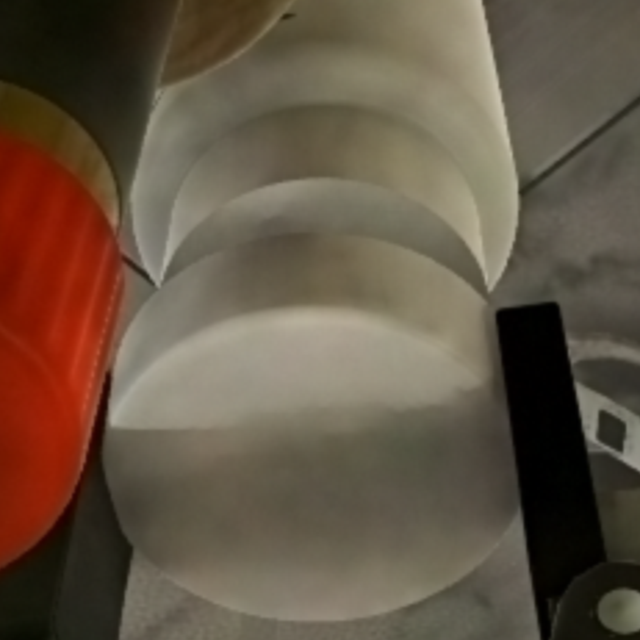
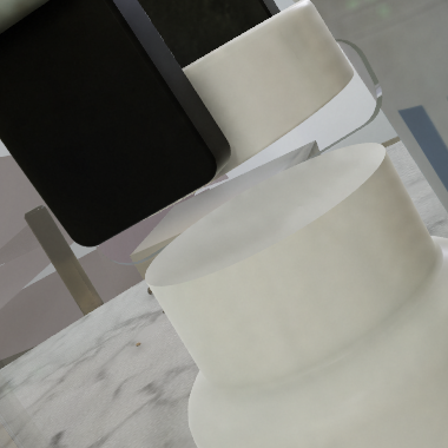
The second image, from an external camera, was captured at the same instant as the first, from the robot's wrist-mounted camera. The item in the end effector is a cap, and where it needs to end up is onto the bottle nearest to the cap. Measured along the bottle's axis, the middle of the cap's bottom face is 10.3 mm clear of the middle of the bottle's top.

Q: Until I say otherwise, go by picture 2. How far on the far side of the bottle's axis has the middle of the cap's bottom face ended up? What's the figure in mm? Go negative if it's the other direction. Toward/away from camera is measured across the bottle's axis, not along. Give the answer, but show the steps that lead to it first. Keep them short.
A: Picture 2: leading end at (221, 153), bottle at (265, 207)
Picture 1: leading end at (316, 392), bottle at (323, 321)
Let g be the gap along the axis, d the offset away from picture 2's camera, and s the offset to the right in picture 2
s ≈ -1.7 mm
In picture 2 it looks 10.4 mm out along the axis: 0.98 g + 0.22 d = 10.4
In picture 1 it looks -0.6 mm across the axis (right is positive): -0.84 d - 0.54 s = -0.6
Solving: g = 10.2 mm, d = 1.8 mm
Answer: 1.8
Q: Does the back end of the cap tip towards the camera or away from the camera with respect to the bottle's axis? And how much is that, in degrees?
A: 1° away
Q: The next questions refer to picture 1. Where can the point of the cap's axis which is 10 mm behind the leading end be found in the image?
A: (315, 454)
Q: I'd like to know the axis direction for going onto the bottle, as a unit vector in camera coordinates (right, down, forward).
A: [-0.02, -0.44, 0.90]
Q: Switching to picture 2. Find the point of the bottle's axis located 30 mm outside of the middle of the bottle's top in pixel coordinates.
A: (166, 30)
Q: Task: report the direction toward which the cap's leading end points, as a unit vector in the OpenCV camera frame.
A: [0.50, 0.85, 0.18]
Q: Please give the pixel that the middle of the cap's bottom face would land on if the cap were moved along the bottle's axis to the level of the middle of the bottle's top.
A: (254, 211)
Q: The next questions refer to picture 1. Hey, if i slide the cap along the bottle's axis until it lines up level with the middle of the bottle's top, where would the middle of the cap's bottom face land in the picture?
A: (318, 337)
